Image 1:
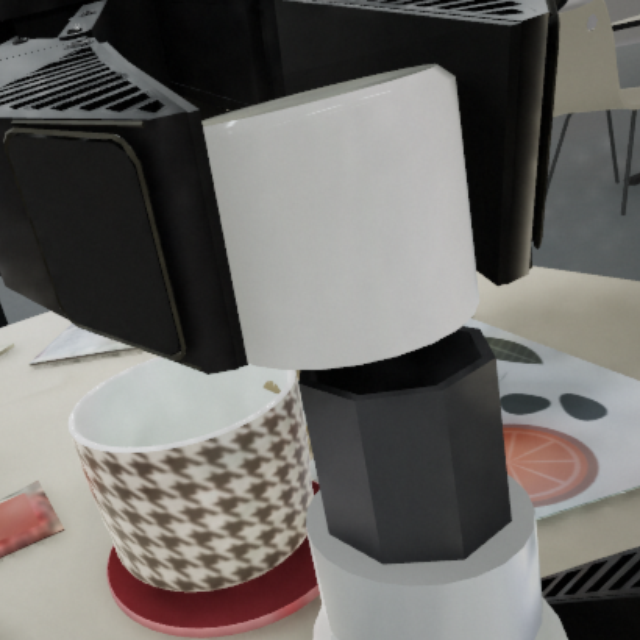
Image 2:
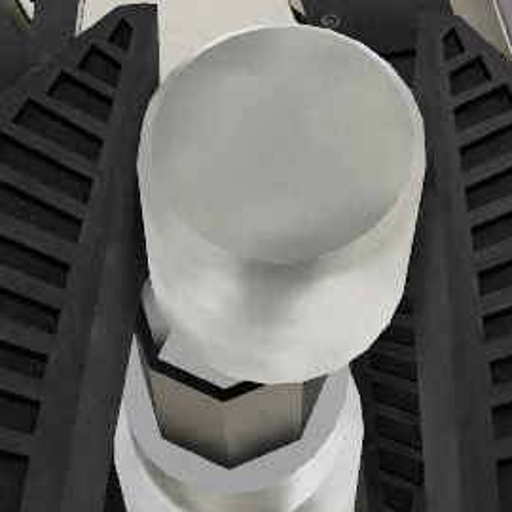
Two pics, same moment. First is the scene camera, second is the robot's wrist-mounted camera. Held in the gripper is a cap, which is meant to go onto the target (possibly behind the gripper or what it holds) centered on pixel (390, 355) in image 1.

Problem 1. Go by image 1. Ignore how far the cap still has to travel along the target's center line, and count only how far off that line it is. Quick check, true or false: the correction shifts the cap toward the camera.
False
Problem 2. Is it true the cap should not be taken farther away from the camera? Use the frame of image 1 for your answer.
No
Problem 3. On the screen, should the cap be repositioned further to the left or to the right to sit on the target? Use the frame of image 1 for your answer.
It should be repositioned further to the right.
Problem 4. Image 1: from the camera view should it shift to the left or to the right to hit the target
to the right
